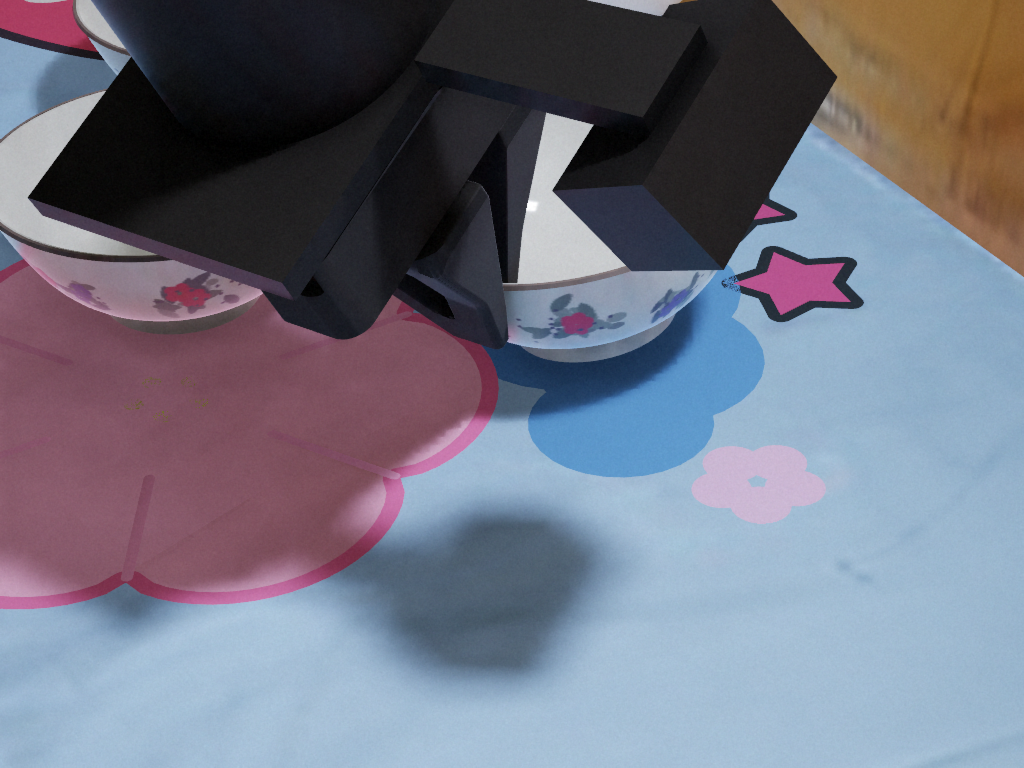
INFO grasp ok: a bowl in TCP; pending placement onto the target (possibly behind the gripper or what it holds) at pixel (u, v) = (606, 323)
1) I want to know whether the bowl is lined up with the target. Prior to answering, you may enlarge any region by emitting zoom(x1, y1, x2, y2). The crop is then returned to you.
zoom(300, 120, 830, 650)
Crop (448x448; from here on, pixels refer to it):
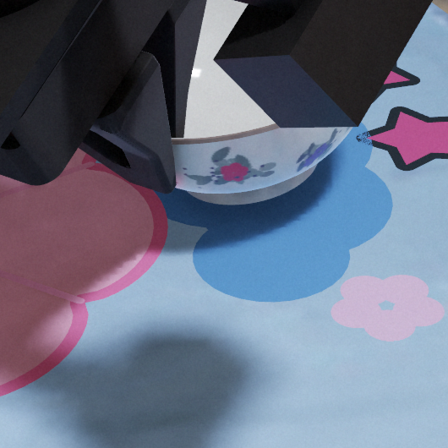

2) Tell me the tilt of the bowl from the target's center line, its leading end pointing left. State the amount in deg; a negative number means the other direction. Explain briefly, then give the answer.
Leading end at (249, 165)
20 mm back along its center line: (236, 104)
If it were straight, that would be at (248, 104)
The difference has a component of 11.5 px left
At about 3.61 px/mm, that's 11.5 / 3.61 = 3.2 mm
Its back end leans asin(3.2 / 20) = 9° that way, so its leading end points right
Answer: -9

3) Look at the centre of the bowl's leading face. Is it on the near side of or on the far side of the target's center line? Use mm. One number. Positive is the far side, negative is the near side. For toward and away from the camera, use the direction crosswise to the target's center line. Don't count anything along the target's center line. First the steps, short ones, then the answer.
Leading end at (249, 165), target at (259, 171)
Gap along the axis ≈ 6.1 mm
Pushed straight on, it lands at (249, 183)
Its miss has a component of 11.2 px to the near side
Scale that way ≈ 1.9 px/mm
Offset = 11.2 / 1.9 = 5.9 mm
Answer: -5.9

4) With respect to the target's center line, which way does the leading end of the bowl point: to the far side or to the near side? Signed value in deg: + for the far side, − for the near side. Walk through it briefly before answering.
If it were straight, the bowl would be seen about 57° from end-on
It's seen about 58° from end-on
Its back end leans 58 - 57 = 1° to the far side, so its leading end points to the near side
Answer: -1

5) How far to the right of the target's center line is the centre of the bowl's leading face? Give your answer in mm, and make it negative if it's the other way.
-2.8

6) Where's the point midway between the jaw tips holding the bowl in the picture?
(155, 172)

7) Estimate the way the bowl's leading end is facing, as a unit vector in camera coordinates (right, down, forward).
[0.19, 0.82, 0.54]

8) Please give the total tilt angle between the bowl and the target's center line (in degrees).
9
